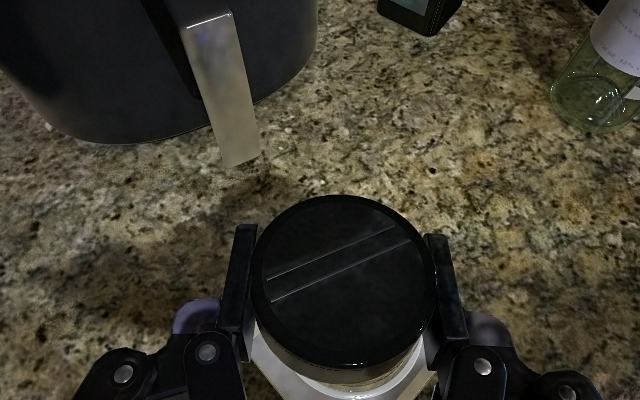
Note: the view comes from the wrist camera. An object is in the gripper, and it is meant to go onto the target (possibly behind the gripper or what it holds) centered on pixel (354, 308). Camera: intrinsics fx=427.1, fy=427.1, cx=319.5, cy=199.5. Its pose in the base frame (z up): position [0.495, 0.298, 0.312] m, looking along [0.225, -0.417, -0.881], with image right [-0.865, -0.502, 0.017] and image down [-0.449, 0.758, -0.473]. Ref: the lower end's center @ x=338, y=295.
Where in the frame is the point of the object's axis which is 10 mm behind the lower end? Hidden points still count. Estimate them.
x=341, y=282

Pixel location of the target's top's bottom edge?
x=357, y=385

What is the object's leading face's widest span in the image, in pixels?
171

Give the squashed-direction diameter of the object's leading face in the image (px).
159

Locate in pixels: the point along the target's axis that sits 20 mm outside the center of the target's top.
x=359, y=292

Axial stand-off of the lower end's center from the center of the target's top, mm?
Unclear when looking along the axis: probably 0 to 15 mm. A side view would help.

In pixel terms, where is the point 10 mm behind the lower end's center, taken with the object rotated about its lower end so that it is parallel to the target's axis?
x=340, y=286

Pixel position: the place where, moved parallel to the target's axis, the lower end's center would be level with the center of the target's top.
x=336, y=305

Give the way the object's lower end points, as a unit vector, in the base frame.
[-0.05, 0.12, -0.99]

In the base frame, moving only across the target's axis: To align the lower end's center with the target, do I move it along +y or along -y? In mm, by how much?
2.0 mm -y

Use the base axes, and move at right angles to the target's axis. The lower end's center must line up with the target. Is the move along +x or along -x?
-x

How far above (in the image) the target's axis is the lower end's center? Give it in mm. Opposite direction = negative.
+1.2

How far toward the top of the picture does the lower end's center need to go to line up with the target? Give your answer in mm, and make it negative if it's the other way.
-1.2

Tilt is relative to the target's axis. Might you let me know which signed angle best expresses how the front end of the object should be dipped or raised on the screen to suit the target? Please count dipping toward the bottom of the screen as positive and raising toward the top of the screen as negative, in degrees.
-7.3°

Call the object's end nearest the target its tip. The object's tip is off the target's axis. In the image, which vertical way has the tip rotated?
Down
